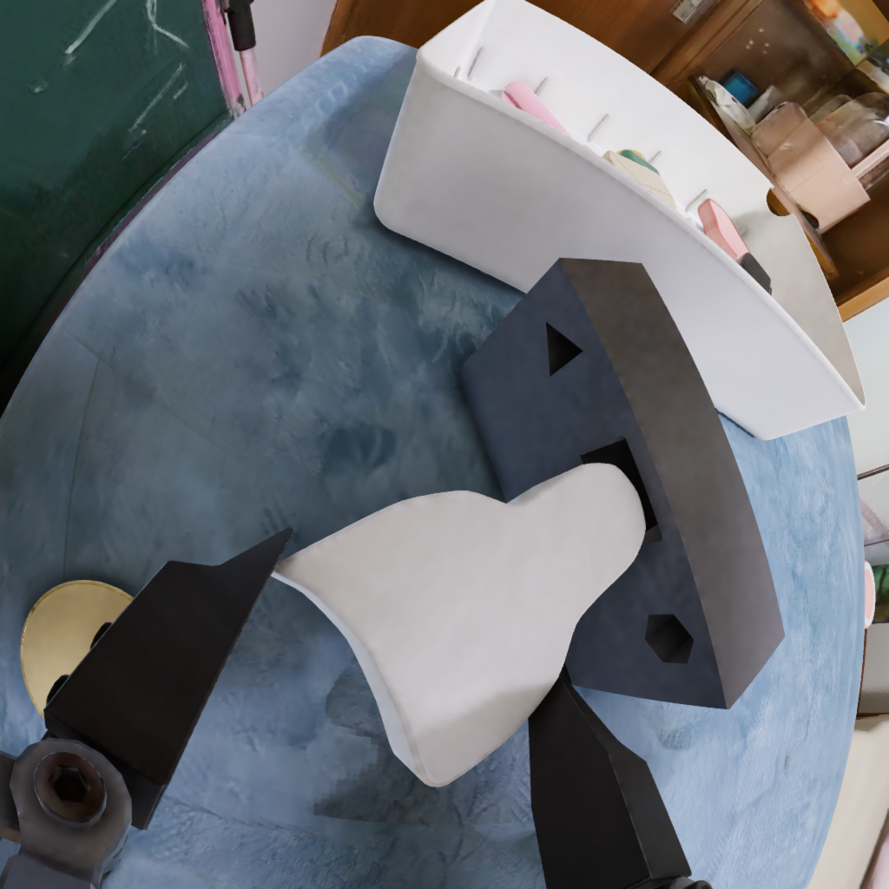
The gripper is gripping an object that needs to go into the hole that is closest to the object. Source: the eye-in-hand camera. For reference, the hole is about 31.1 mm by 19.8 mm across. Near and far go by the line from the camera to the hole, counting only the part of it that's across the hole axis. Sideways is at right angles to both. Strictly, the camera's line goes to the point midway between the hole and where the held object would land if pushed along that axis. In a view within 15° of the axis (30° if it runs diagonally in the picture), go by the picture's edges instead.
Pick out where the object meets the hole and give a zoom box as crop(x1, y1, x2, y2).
crop(260, 240, 750, 730)
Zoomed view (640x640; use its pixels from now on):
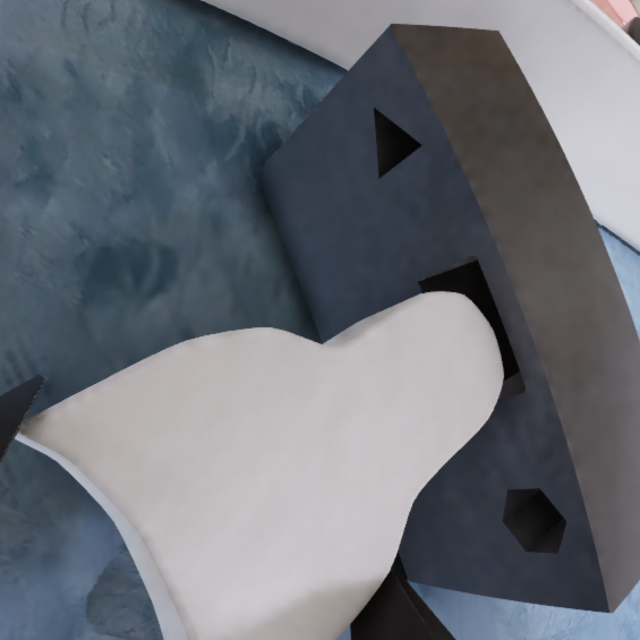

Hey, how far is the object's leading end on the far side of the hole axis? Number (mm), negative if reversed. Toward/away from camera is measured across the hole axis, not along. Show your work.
Leading end at [464, 338], hole at [470, 334]
Gap along the axis ≈ 2.5 mm
Pushed straight in, it lands at [471, 334]
Its miss has a component of 0.9 px towards the camera
Scale that way ≈ 3.23 px/mm
Offset = 0.9 / 3.23 = 0.3 mm
Answer: -0.3

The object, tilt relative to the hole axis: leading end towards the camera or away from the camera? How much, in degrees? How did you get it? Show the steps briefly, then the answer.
If it were straight, the object would be seen about 45° from end-on
It's seen about 44° from end-on
Its rear end leans 45 - 44 = 1° towards the camera, so its leading end points away from the camera
Answer: Away, 1°

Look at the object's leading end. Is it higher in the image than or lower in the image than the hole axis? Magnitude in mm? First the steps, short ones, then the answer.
Leading end at [464, 338], hole at [470, 334]
Gap along the axis ≈ 2.5 mm
Pushed straight in, it lands at [471, 334]
Its miss has a component of 1.1 px down in the image
Scale that way ≈ 4.52 px/mm
Offset = 1.1 / 4.52 = 0.2 mm
Answer: Lower, 0.2 mm

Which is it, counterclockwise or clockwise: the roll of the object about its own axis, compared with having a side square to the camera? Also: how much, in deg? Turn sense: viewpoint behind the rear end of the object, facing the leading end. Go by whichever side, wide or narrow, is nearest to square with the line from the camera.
Clockwise, 14°
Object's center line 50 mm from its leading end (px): [292, 463]
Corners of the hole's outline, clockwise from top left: [417, 281], [475, 253], [527, 392], [464, 405]
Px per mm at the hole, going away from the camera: 3.2
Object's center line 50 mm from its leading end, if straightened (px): [270, 425]
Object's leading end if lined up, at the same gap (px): [463, 337]
